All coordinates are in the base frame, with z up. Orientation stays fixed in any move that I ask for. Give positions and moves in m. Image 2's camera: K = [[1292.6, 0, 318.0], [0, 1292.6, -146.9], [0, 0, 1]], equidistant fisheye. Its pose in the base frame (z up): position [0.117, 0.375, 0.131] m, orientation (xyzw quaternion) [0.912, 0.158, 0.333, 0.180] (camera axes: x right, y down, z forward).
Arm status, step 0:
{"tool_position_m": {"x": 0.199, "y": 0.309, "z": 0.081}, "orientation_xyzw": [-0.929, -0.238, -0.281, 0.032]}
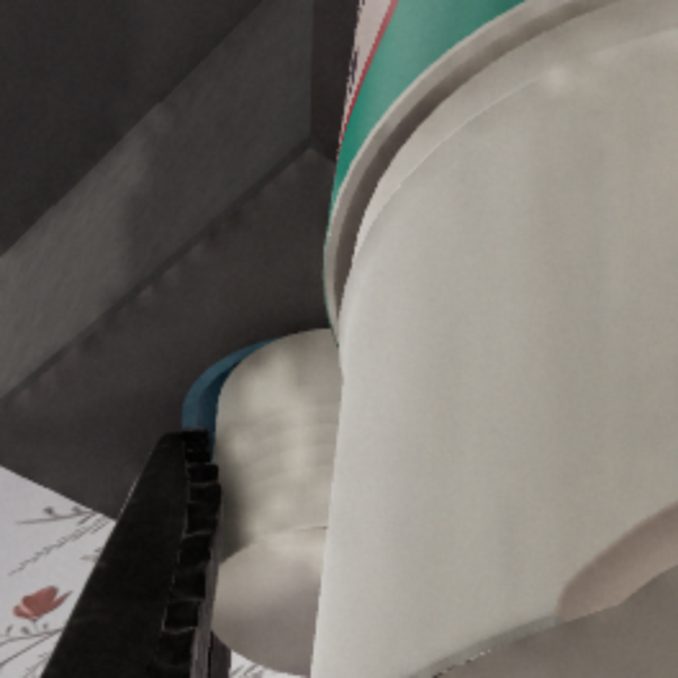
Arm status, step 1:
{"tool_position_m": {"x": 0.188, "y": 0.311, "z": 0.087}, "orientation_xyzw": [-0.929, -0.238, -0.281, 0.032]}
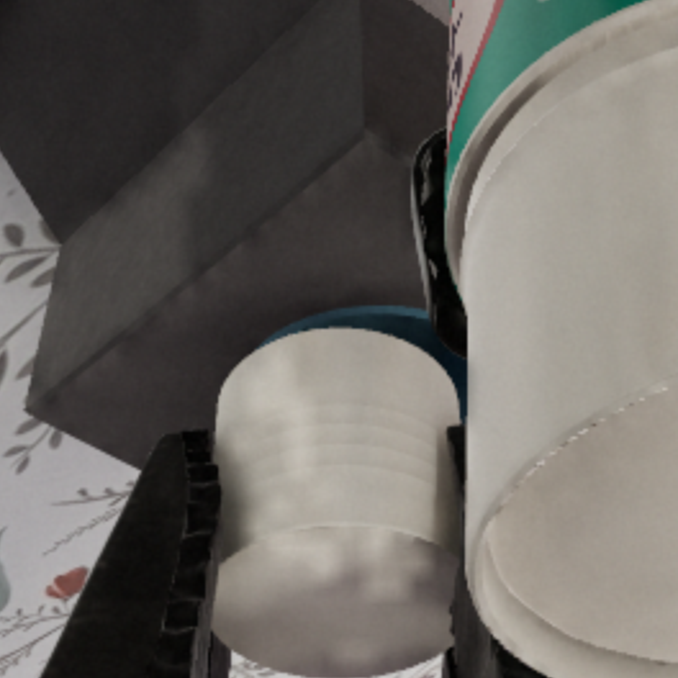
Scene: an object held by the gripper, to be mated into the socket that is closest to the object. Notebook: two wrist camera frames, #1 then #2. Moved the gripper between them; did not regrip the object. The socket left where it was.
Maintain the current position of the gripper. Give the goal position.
{"x": 0.188, "y": 0.311, "z": 0.087}
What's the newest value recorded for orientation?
[-0.929, -0.238, -0.281, 0.032]
